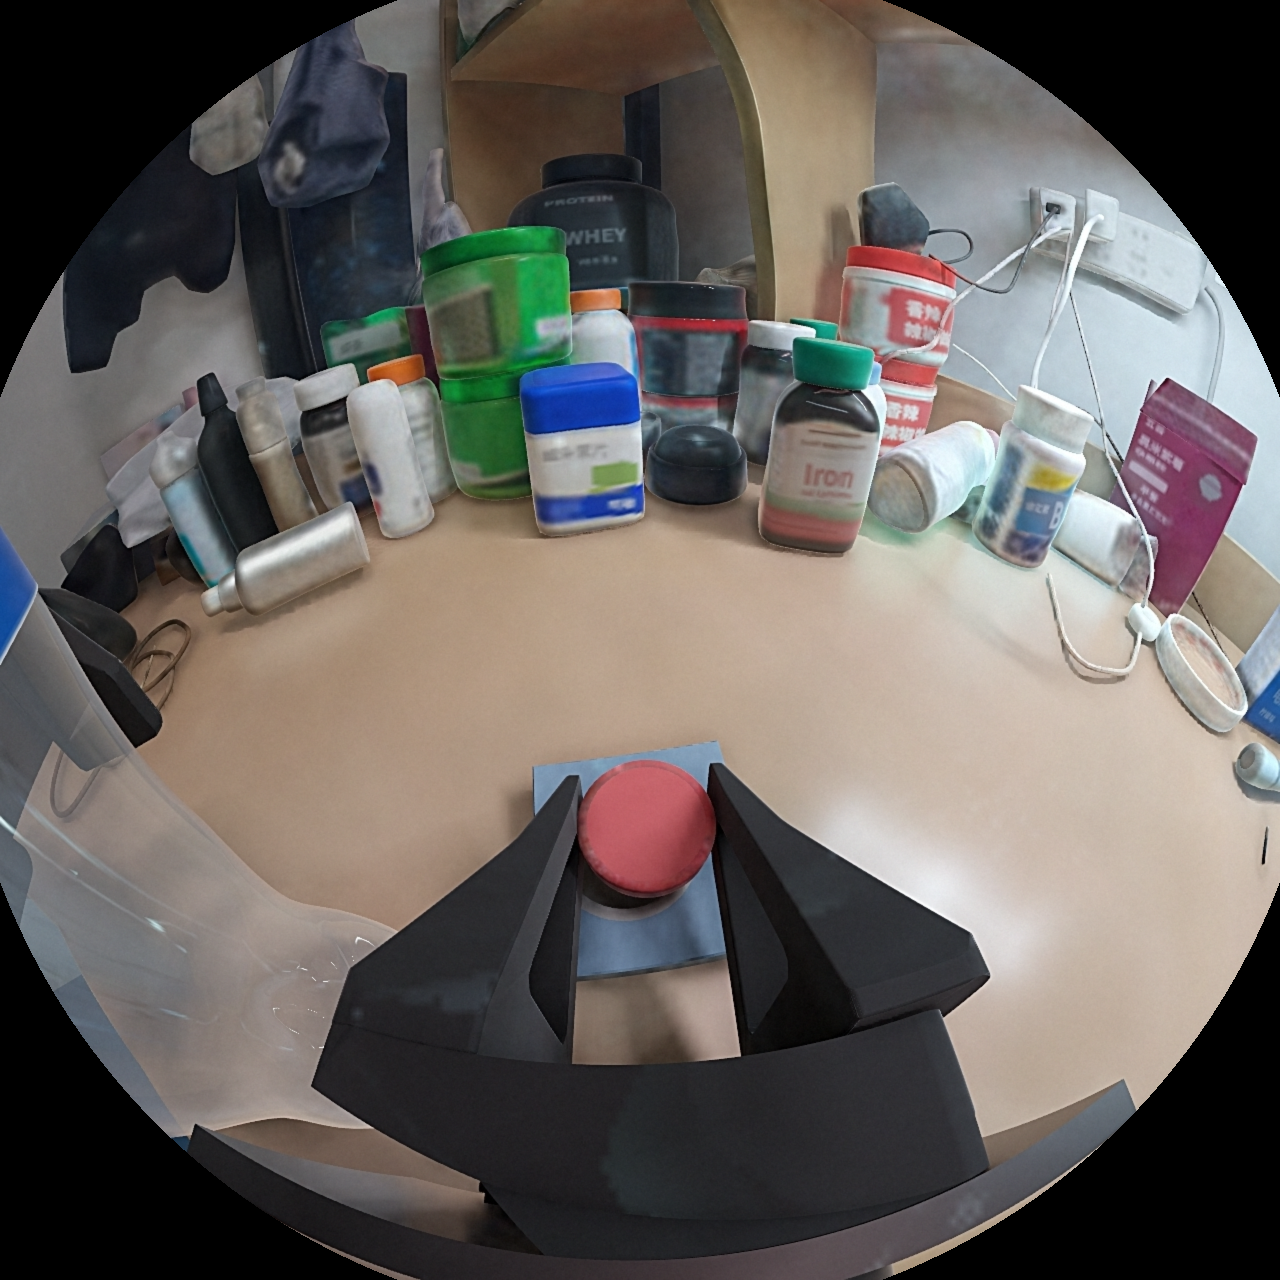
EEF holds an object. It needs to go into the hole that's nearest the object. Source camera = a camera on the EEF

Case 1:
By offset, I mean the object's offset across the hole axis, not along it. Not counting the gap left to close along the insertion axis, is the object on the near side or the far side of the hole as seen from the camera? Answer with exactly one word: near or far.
near

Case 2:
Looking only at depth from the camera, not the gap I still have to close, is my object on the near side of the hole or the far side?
It's on the near side.

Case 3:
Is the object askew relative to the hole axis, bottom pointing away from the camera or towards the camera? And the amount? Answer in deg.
12 deg away

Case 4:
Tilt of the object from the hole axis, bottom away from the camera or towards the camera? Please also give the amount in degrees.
12 deg away
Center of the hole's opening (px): (624, 851)
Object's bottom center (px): (646, 836)
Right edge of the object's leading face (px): (708, 827)
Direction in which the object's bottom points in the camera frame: [0.01, 0.55, 0.83]
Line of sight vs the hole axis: 21 deg
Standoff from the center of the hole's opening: 12.1 mm
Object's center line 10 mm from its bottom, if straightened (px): (645, 820)
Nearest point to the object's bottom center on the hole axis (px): (621, 835)
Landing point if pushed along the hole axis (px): (647, 852)
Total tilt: 12 deg
